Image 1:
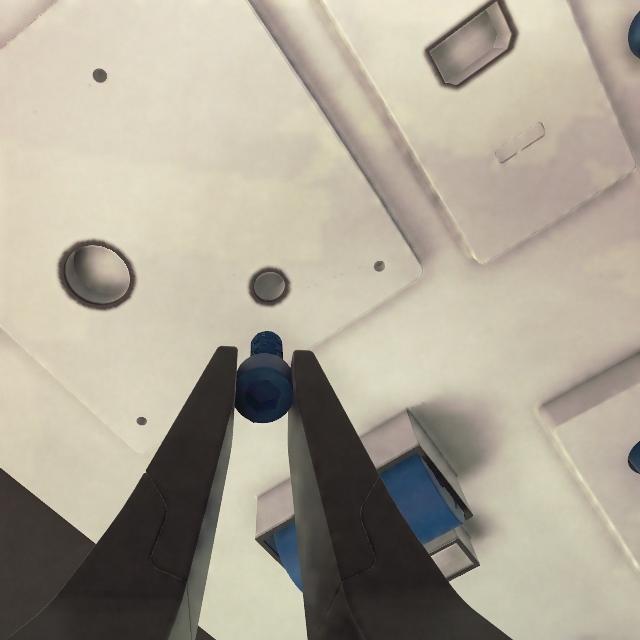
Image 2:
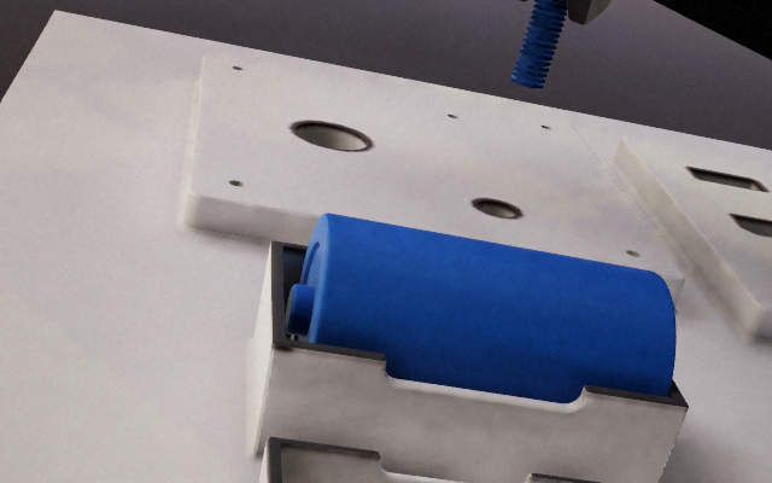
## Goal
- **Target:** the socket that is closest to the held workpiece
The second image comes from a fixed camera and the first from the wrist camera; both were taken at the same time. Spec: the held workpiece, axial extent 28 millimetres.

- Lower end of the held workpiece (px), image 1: (266, 345)
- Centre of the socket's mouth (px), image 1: (269, 287)
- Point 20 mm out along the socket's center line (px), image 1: (268, 316)
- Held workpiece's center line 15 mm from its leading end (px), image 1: (265, 369)
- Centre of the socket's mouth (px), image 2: (497, 208)
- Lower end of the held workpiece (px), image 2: (526, 84)
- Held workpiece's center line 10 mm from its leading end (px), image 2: (539, 41)
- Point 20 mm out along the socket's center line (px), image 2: (519, 128)
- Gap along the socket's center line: 30.7 mm
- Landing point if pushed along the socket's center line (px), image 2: (491, 210)
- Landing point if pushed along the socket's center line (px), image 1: (268, 296)

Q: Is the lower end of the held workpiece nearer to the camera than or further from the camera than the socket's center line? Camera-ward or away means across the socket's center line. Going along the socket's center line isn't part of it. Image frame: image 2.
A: Nearer

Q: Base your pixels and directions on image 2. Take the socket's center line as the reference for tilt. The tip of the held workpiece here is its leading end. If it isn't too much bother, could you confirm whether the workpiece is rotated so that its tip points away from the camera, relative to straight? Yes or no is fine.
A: No

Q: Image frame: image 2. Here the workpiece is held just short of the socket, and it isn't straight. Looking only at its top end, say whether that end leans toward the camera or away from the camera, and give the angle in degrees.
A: Away from the camera, 6°

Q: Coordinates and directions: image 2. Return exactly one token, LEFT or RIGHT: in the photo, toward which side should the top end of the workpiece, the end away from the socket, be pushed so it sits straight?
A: LEFT

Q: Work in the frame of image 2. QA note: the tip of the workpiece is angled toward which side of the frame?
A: Left

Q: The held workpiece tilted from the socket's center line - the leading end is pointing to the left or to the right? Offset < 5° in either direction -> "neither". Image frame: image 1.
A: neither
